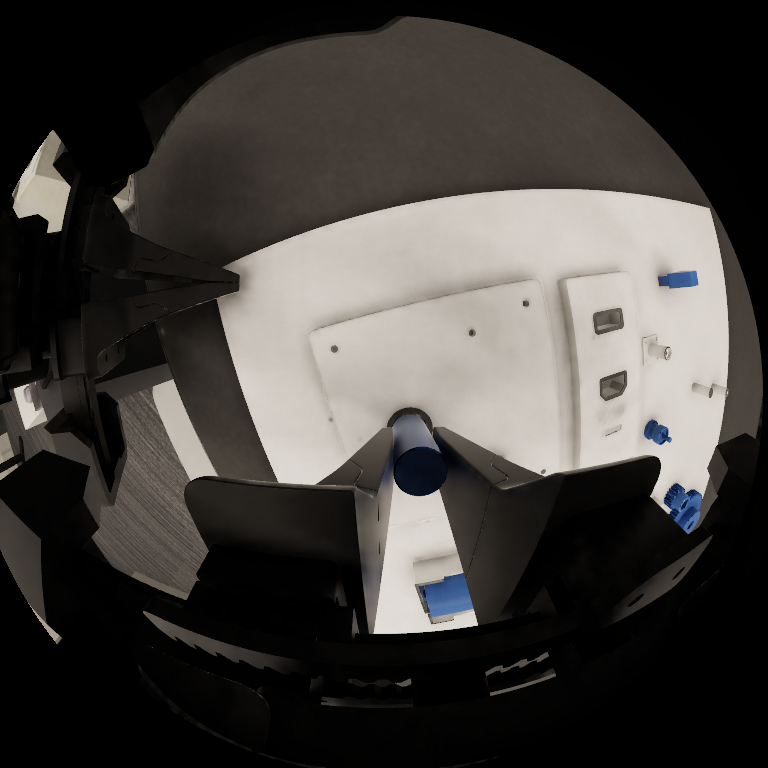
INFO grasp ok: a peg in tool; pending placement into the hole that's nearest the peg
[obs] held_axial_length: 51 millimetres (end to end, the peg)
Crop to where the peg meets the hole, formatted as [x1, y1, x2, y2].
[340, 390, 480, 530]
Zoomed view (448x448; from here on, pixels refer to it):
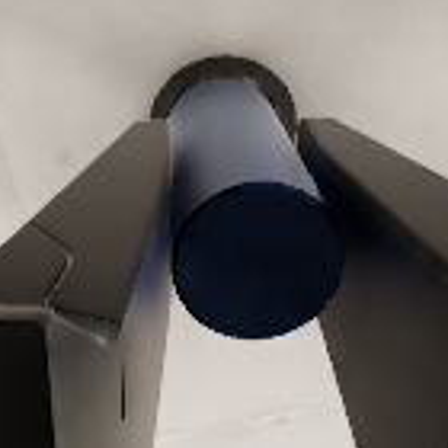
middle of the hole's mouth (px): [223, 126]
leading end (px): [221, 132]
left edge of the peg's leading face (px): [166, 140]
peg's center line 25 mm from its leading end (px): [238, 186]
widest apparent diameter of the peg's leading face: 112 px
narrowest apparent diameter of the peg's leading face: 106 px
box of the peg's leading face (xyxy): [165, 77, 277, 185]
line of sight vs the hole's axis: 22.5°
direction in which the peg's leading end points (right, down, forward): [0.01, -0.09, 1.00]
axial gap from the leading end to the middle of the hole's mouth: 2.2 mm
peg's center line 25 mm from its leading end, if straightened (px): [232, 212]
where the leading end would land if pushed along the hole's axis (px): [220, 126]
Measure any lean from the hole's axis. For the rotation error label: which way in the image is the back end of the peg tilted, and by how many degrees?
Right, 2.4°
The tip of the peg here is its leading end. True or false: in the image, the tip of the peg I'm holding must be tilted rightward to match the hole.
True
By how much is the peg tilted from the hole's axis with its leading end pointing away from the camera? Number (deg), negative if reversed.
7.5
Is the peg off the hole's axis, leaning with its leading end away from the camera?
yes
